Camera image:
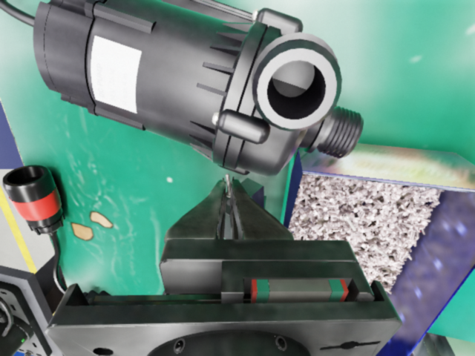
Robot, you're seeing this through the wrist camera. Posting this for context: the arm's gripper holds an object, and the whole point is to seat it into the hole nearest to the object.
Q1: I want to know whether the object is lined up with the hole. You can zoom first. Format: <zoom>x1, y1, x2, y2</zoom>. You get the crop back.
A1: <zoom>160, 150, 260, 250</zoom>
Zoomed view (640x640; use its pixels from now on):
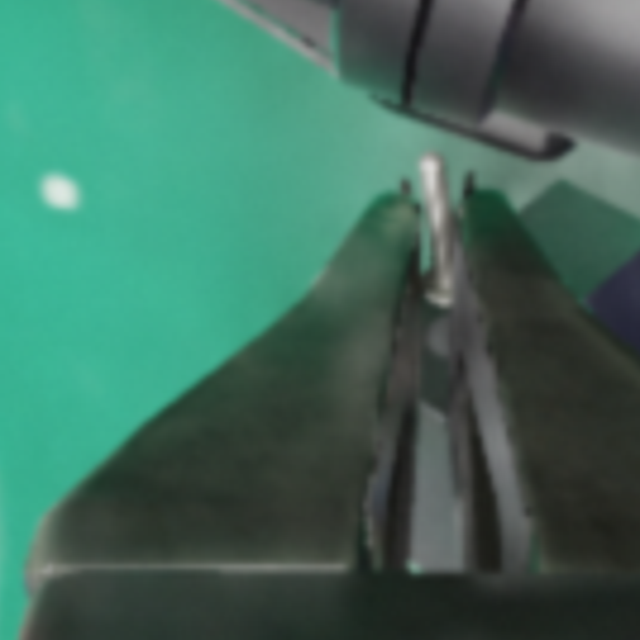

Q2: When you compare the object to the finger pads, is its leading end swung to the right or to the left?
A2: right

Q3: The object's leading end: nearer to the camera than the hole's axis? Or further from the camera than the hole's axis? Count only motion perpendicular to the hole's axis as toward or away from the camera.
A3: further

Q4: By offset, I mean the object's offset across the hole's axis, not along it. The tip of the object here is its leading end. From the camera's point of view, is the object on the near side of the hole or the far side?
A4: The far side.
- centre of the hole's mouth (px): (457, 334)
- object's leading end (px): (451, 293)
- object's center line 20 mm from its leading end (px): (430, 151)
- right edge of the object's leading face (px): (478, 289)
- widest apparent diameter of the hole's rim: 64 px
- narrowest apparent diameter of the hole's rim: 46 px
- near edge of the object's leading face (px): (453, 313)
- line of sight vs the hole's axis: 44 deg
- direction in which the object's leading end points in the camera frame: [0.08, 0.75, 0.66]
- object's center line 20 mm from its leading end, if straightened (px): (432, 151)
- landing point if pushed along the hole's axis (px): (453, 308)
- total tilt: 1 deg
